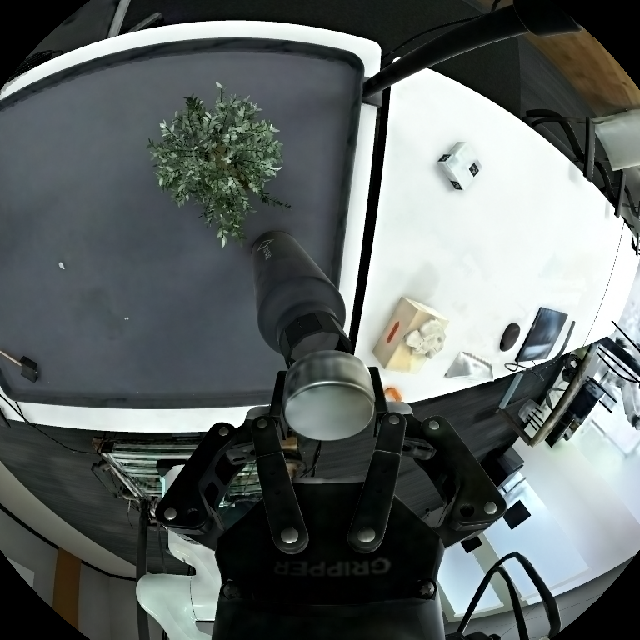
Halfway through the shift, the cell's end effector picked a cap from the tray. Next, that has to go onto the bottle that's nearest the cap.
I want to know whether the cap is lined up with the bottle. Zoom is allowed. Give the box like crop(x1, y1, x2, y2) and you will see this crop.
crop(250, 300, 380, 430)
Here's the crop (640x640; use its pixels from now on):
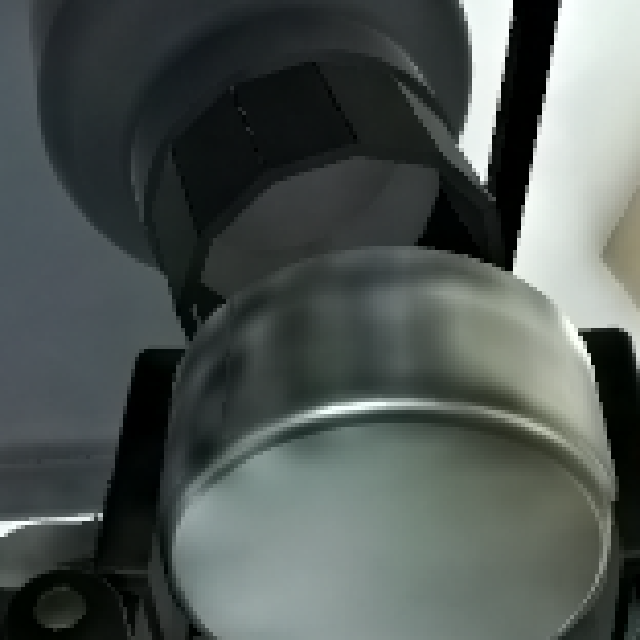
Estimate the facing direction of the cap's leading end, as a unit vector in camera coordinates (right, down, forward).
[-0.01, -0.51, 0.86]
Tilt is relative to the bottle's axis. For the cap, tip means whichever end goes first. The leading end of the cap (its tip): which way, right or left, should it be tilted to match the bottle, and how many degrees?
Left, 14°
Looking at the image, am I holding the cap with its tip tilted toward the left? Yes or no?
No
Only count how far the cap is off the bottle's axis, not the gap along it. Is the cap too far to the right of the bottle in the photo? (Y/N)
N
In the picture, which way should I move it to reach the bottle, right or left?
right
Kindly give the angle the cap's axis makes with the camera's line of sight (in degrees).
44 degrees
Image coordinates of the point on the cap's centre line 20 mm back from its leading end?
(390, 541)
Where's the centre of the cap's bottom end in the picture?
(384, 413)
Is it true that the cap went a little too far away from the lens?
Yes
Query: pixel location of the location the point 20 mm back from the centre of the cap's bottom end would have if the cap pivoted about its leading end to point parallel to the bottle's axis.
(437, 533)
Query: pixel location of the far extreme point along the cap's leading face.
(440, 543)
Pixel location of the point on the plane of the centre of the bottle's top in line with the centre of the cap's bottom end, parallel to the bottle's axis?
(341, 315)
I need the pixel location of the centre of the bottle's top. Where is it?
(346, 292)
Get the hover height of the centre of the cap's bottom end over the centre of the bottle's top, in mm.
19.6 mm
